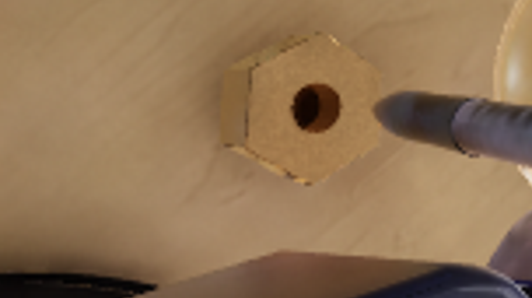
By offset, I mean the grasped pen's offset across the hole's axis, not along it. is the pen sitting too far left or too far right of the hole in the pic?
too far left

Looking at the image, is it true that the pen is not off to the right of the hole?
Yes

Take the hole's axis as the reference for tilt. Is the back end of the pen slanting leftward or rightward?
It slants rightward.

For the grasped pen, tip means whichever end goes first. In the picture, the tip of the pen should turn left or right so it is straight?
right

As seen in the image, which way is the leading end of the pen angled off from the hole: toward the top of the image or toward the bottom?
top

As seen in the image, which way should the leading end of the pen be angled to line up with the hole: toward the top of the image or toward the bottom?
bottom

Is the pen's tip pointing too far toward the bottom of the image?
No
